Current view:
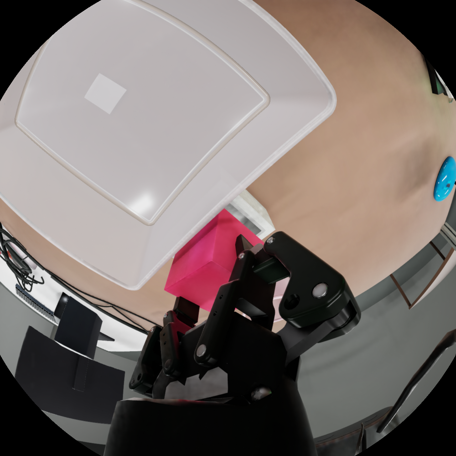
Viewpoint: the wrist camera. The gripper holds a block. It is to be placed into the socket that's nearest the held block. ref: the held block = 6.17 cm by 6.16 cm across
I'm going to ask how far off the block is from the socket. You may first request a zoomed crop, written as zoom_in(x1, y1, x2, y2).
zoom_in(120, 150, 300, 330)
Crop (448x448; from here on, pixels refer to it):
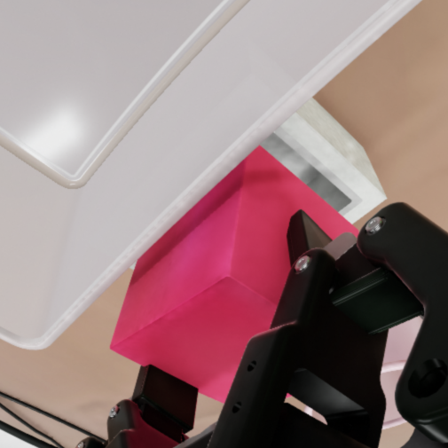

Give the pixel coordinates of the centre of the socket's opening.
(253, 205)

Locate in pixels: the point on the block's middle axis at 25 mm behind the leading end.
(247, 273)

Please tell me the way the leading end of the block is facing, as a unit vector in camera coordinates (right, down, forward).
[0.05, -0.64, 0.76]

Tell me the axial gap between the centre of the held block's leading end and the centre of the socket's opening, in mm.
20.0

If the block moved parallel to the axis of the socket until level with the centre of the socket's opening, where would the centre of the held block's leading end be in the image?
(250, 195)

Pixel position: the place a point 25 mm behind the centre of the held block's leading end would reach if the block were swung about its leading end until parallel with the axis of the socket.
(256, 271)

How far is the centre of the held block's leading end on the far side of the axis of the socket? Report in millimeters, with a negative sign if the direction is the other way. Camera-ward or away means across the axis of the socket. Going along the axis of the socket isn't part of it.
-5.6

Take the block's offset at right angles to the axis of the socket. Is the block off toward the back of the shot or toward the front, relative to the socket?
Toward the front

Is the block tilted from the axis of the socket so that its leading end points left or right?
Right

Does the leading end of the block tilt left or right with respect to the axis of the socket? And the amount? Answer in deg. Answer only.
8° right

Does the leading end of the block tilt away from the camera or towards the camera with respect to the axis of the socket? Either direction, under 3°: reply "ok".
ok

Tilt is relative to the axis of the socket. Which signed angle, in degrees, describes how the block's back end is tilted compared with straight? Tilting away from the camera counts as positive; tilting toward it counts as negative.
+2°
